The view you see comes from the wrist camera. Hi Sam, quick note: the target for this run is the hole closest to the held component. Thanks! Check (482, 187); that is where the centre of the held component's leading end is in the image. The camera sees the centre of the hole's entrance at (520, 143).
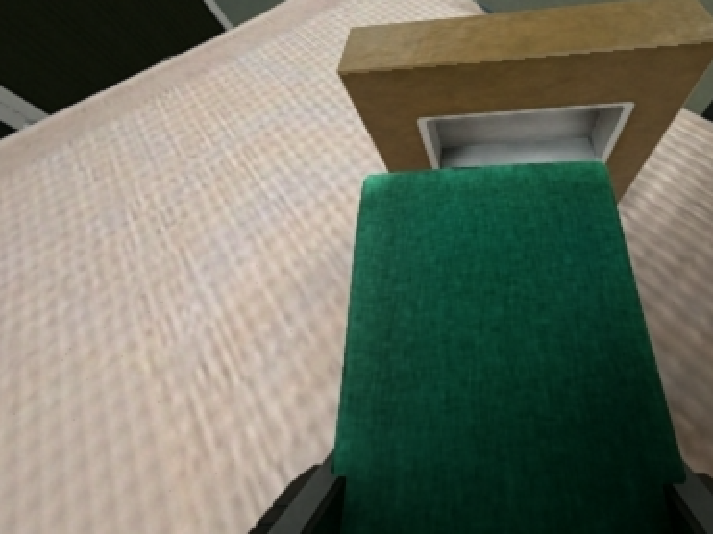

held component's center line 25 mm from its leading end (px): (487, 270)
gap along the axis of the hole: 28.0 mm
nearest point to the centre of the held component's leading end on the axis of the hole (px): (529, 206)
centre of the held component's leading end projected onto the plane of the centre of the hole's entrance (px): (478, 121)

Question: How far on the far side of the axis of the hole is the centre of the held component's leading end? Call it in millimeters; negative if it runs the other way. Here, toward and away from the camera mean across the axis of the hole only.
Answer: -15.9

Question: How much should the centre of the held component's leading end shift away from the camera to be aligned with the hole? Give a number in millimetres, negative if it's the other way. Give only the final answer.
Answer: +15.9

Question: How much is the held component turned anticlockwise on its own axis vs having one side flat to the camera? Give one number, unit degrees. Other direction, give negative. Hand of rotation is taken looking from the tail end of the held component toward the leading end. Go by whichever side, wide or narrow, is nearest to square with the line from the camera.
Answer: +2

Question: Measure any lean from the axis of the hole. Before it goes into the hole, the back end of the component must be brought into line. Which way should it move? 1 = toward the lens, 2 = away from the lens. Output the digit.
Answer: 1

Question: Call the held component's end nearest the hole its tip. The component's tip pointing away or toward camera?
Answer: toward

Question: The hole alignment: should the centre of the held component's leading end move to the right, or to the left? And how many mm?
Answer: 14.6 mm right

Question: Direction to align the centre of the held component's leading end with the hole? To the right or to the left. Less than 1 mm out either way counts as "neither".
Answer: right

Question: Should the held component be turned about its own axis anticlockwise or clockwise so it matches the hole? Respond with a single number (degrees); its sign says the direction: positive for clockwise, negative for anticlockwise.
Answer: +1
